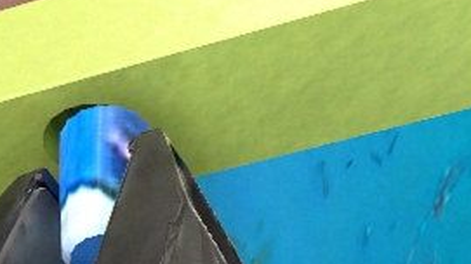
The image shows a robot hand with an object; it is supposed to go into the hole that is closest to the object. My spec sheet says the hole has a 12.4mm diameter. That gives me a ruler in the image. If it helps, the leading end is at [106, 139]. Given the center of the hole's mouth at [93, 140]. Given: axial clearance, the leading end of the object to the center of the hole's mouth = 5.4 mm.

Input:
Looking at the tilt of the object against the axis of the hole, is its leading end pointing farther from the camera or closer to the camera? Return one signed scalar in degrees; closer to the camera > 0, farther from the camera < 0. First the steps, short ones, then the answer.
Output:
Leading end at [106, 139]
10 mm back along its center line: [105, 198]
If it were straight, that would be at [106, 204]
The difference has a component of 5.7 px closer to the camera
At about 6.08 px/mm, that's 5.7 / 6.08 = 0.9 mm
Its back end leans asin(0.9 / 10) = 5° that way, so its leading end points farther from the camera
Answer: -5
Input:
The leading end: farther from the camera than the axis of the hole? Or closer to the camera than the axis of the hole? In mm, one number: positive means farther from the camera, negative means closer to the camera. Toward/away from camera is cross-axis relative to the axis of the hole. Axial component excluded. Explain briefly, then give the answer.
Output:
Leading end at [106, 139], hole at [93, 140]
Gap along the axis ≈ 5.4 mm
Pushed straight in, it lands at [106, 106]
Its miss has a component of 33.6 px closer to the camera
Scale that way ≈ 5.83 px/mm
Offset = 33.6 / 5.83 = 5.8 mm
Answer: -5.8
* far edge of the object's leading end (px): [106, 174]
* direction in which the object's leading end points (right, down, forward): [0.01, -0.58, 0.82]
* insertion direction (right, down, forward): [0.00, -0.65, 0.76]
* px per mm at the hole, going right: 8.1
